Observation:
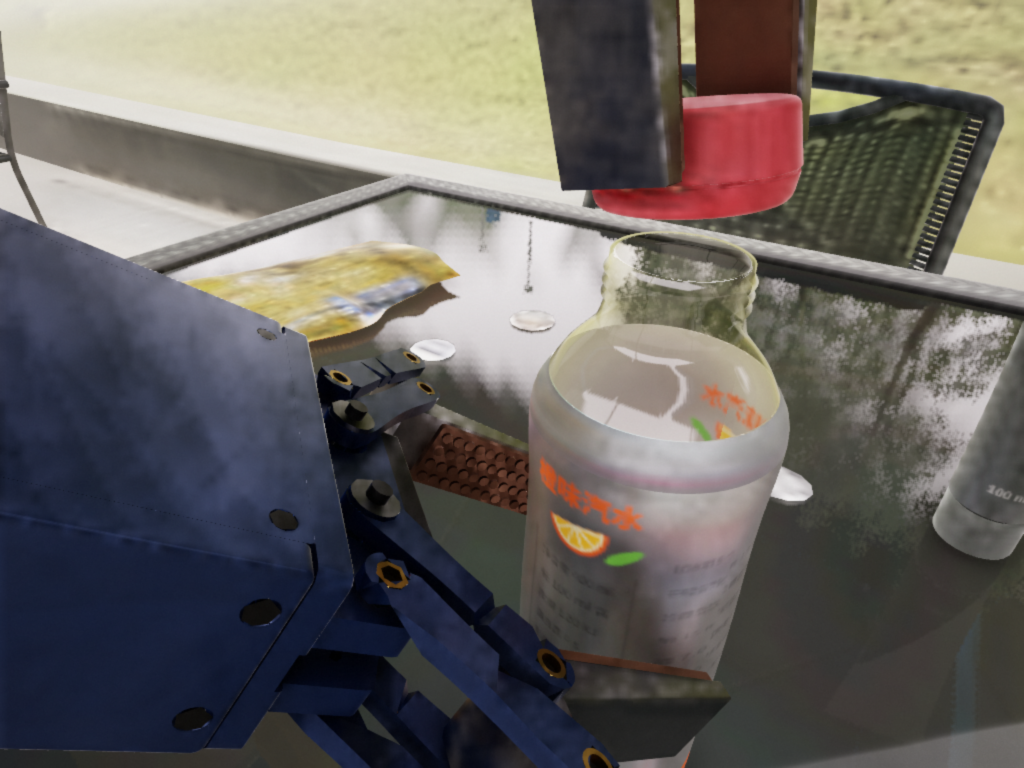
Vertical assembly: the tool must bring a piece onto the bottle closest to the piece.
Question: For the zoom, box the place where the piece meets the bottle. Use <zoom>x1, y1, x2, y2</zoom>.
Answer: <zoom>540, 70, 840, 370</zoom>
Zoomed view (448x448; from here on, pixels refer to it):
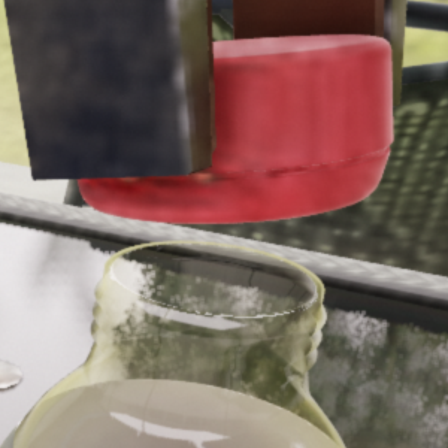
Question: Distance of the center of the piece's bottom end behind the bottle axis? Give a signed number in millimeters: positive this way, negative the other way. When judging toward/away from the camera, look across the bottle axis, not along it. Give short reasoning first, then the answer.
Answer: Lower end at (224, 195), bottle at (212, 275)
Gap along the axis ≈ 11.0 mm
Pushed straight on, it lands at (210, 275)
Its miss has a component of 0.2 px away from the viewer
Scale that way ≈ 2.47 px/mm
Offset = 0.2 / 2.47 = 0.1 mm
So: 0.1
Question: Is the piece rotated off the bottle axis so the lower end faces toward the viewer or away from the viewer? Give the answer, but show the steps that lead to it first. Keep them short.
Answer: If it were straight, the piece would be seen about 75° from end-on
It's seen about 79° from end-on
Its rear end leans 79 - 75 = 4° away from the viewer, so its lower end points toward the viewer
So: Toward
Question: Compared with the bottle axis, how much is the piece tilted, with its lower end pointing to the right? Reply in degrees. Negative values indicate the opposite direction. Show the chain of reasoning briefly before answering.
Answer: Lower end at (224, 195)
10 mm back along its center line: (227, 115)
If it were straight, that would be at (237, 116)
The difference has a component of 10.9 px to the left
At about 8.11 px/mm, that's 10.9 / 8.11 = 1.3 mm
Its rear end leans asin(1.3 / 10) = 7° that way, so its lower end points to the right
So: 7
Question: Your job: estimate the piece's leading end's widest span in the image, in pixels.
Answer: 296 px
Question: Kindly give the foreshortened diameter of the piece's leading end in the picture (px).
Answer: 56 px
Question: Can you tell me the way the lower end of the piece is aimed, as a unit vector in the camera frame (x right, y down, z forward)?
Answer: [0.08, 0.90, 0.43]
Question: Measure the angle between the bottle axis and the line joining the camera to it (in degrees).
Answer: 71°
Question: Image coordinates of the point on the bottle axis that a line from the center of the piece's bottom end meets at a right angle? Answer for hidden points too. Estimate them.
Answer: (226, 195)
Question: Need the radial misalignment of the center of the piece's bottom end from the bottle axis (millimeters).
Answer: 0.3 mm
